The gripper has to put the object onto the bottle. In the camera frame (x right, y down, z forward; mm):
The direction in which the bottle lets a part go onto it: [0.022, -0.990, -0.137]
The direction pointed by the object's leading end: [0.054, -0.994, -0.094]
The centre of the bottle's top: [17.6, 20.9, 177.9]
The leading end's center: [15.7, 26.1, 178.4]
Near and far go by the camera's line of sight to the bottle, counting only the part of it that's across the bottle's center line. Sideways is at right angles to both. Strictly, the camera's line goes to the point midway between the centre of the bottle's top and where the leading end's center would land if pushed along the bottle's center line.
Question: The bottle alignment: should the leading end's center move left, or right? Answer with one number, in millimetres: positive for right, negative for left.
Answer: +1.8
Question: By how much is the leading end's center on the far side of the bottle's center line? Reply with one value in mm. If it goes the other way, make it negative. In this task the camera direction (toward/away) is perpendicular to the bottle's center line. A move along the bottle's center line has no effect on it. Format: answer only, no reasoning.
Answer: -0.4
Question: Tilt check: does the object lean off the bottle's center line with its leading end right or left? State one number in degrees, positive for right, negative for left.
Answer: +1.6
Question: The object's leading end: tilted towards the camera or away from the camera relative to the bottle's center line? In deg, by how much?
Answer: away, 2.6°
